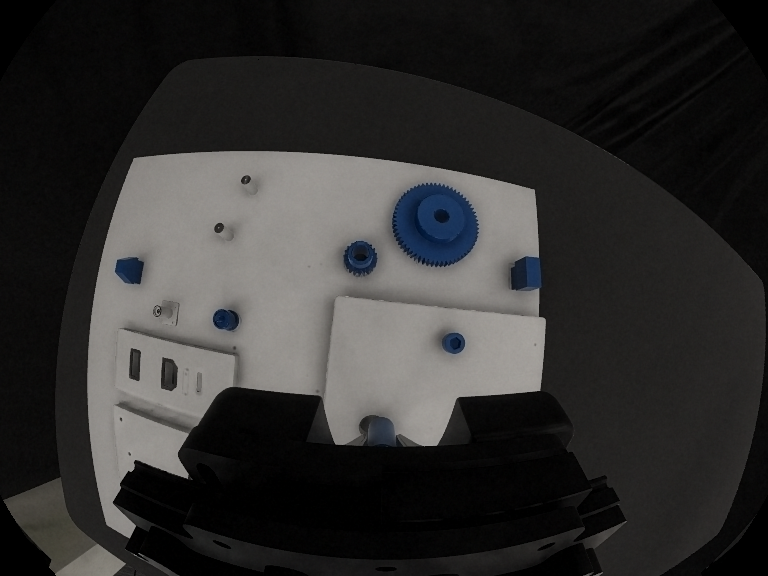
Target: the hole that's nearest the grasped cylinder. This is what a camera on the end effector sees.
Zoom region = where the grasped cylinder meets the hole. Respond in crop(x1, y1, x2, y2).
crop(350, 370, 450, 470)
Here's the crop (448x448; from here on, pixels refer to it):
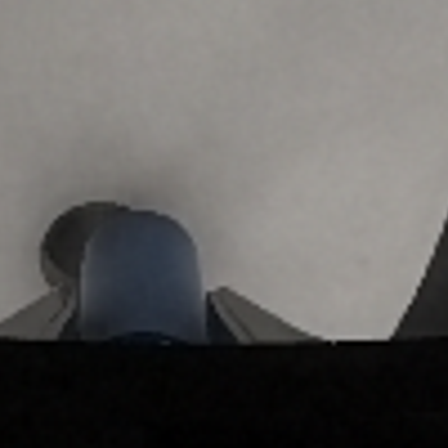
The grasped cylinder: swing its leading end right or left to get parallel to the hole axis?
Left
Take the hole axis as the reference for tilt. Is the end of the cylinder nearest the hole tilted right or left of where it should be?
right
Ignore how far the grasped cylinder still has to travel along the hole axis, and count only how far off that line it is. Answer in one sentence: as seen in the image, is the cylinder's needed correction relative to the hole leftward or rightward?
Its needed correction is leftward.
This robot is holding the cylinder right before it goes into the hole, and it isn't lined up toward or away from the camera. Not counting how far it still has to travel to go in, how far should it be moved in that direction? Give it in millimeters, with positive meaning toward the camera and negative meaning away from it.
+1.2 mm
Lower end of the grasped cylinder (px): (141, 262)
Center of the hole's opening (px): (99, 257)
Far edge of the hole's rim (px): (110, 311)
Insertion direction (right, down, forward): [-0.08, 0.16, 0.98]
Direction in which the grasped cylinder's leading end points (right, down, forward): [-0.01, 0.16, 0.99]
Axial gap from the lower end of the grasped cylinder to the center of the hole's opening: 2.0 mm
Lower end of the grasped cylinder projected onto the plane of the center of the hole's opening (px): (140, 258)
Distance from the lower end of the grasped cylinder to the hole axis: 5.7 mm
